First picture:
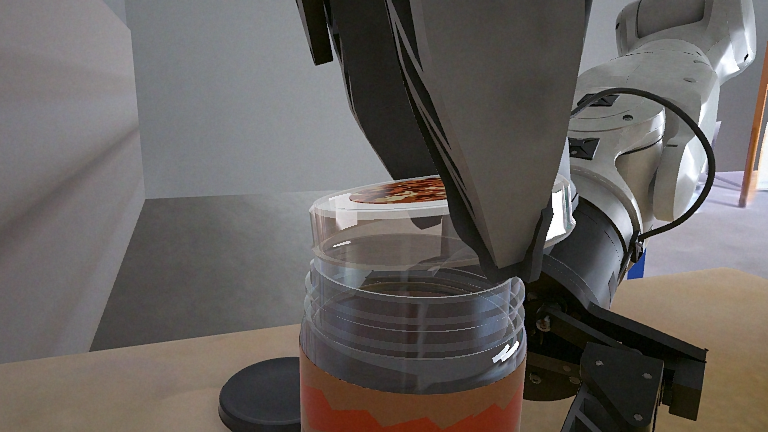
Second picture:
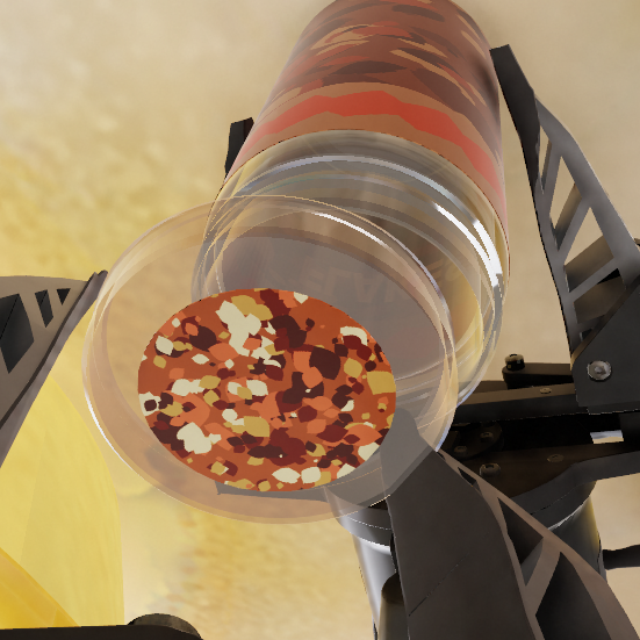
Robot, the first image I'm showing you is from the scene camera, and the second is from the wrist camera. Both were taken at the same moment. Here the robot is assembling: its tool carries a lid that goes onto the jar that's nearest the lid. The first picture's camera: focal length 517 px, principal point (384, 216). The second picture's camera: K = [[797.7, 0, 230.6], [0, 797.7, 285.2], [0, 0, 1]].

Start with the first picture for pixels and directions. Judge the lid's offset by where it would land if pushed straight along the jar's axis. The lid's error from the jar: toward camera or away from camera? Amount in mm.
Toward camera, 8.8 mm.

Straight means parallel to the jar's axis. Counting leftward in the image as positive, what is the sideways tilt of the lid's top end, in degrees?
8.2°

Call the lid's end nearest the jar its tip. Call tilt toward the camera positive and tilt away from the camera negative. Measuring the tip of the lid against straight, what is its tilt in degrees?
+2.8°

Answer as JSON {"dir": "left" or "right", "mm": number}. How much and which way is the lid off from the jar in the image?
{"dir": "right", "mm": 6.5}

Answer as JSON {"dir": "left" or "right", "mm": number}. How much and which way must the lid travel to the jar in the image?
{"dir": "left", "mm": 6.5}

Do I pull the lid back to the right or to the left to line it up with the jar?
left
